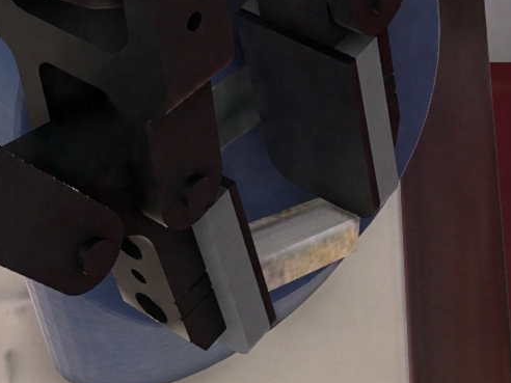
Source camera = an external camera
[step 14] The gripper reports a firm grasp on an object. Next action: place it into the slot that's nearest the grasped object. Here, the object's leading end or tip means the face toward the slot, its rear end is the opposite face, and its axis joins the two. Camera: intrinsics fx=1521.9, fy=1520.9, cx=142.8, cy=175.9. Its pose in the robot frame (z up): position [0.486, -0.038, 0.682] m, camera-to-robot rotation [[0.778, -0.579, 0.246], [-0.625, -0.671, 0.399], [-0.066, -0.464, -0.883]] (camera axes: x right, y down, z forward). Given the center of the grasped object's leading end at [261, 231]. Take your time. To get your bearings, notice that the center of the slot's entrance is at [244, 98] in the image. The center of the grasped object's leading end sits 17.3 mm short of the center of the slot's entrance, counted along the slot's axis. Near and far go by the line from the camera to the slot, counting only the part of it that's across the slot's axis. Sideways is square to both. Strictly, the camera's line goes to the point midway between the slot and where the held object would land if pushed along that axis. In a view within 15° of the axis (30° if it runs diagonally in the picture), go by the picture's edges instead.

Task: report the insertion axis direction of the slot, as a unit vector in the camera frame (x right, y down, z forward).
[-0.51, -0.36, 0.78]
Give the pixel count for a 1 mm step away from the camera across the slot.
4.5
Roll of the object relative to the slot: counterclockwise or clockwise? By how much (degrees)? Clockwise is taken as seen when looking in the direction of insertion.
clockwise, 26 degrees
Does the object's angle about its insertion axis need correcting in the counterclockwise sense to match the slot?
Yes.
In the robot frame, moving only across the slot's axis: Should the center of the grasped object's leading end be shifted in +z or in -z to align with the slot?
+z
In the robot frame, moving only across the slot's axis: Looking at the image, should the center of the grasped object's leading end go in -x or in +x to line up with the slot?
+x
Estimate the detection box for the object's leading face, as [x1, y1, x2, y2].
[207, 193, 313, 270]
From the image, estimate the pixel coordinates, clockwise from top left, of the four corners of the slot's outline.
[163, 126], [303, 23], [322, 72], [186, 174]
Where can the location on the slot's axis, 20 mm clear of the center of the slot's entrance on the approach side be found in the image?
[314, 137]
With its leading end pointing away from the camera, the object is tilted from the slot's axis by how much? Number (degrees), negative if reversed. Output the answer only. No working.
-9
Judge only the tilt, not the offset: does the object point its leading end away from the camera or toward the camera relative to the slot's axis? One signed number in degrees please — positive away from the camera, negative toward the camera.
-9
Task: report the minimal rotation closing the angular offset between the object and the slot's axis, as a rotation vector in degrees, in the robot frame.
[-5, -5, -8]
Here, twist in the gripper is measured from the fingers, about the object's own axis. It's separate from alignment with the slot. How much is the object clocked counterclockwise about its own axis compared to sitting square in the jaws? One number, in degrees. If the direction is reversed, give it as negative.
-27
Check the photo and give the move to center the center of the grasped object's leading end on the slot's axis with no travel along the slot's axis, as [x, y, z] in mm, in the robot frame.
[13.9, 5.5, 9.6]
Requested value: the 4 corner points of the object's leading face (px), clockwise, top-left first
[208, 236], [313, 193], [311, 225], [207, 270]
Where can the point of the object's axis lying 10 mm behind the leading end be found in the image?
[306, 252]
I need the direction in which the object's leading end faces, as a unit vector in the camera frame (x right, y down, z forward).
[-0.67, -0.32, 0.67]
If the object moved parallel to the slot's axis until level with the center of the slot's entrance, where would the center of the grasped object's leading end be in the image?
[204, 192]
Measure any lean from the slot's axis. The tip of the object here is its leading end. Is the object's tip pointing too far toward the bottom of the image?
Yes
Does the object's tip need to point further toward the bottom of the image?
No
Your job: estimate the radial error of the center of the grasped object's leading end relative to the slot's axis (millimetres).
18 mm
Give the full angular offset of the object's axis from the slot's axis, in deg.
11 degrees
